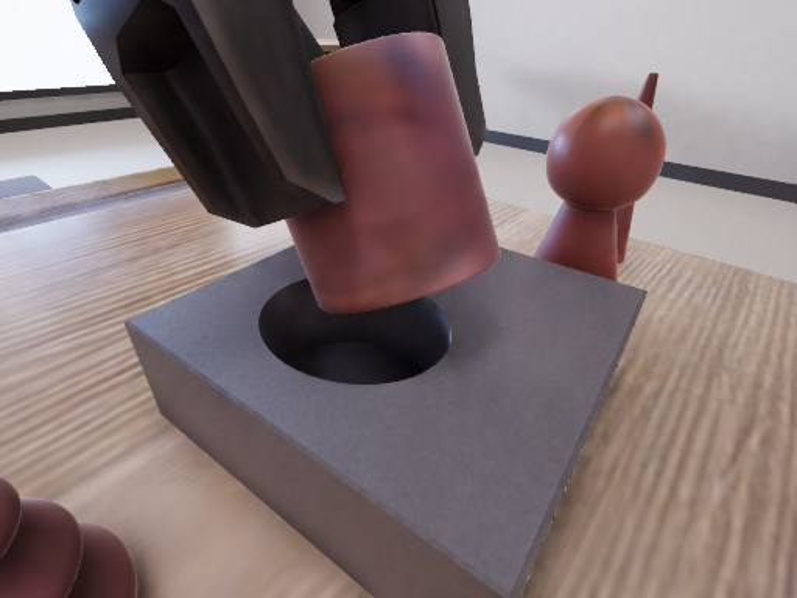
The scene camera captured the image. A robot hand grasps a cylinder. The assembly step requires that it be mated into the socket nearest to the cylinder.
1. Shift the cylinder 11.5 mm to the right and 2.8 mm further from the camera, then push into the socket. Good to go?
Not yet. That move goes the wrong way. Swing the cylinder's tail end 18° to the right and 19° nearer to the camera, pivoting on its bottom. Move the cylinder 11.5 mm to the left and 2.8 mm further from the camera. Then slide it straight in.

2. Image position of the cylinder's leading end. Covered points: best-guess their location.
x=406, y=281

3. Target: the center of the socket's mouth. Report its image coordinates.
x=354, y=319

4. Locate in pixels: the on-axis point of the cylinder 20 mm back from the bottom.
x=376, y=187

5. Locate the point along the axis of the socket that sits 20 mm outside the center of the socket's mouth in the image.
x=351, y=239

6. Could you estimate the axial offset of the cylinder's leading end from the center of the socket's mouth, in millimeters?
11.8

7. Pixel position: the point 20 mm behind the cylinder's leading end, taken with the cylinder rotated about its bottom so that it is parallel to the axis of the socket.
x=409, y=188

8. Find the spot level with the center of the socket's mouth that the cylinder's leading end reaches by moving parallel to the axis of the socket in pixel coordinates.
x=404, y=326
